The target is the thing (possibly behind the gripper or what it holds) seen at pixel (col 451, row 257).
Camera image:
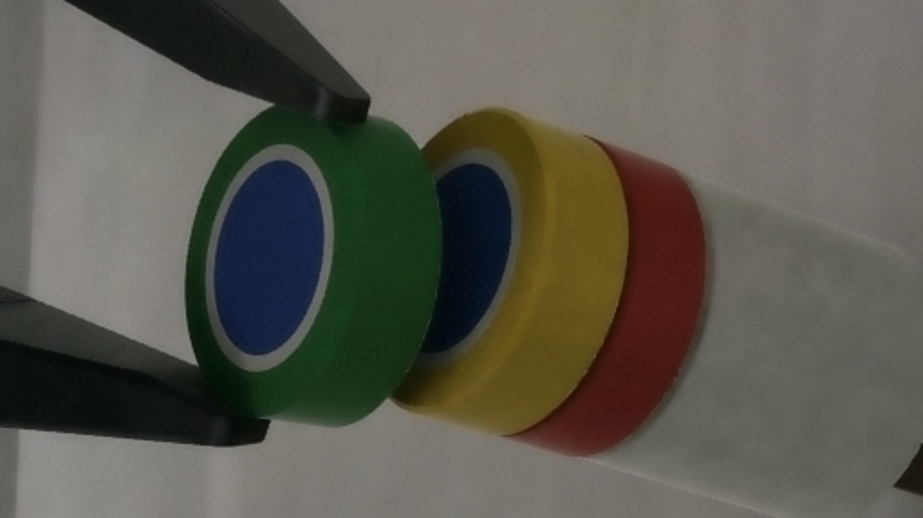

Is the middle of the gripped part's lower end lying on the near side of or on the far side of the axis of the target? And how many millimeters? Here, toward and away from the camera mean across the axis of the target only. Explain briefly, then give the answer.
Leading end at (352, 272), target at (451, 257)
Gap along the axis ≈ 6.2 mm
Pushed straight on, it lands at (391, 284)
Its miss has a component of 48.5 px to the far side
Scale that way ≈ 4.19 px/mm
Offset = 48.5 / 4.19 = 11.6 mm
=> 11.6 mm to the far side
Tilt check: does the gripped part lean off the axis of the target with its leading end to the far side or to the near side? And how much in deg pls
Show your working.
Leading end at (352, 272)
10 mm back along its center line: (287, 260)
If it were straight, that would be at (288, 251)
The difference has a component of 1.9 px to the near side
At about 4.01 px/mm, that's 1.9 / 4.01 = 0.5 mm
Its rear end leans asin(0.5 / 10) = 3° that way, so its leading end points to the far side
=> 3 degrees to the far side
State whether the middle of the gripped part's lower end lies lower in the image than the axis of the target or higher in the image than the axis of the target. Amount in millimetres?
5.6 mm lower
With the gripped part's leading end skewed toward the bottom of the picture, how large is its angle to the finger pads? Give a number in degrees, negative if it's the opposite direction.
0
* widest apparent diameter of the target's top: 319 px
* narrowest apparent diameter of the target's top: 172 px
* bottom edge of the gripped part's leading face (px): (318, 425)
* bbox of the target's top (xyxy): [358, 106, 551, 413]
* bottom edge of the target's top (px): (401, 410)
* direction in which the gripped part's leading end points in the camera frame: [0.79, 0.13, 0.60]
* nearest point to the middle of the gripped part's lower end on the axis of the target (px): (411, 244)
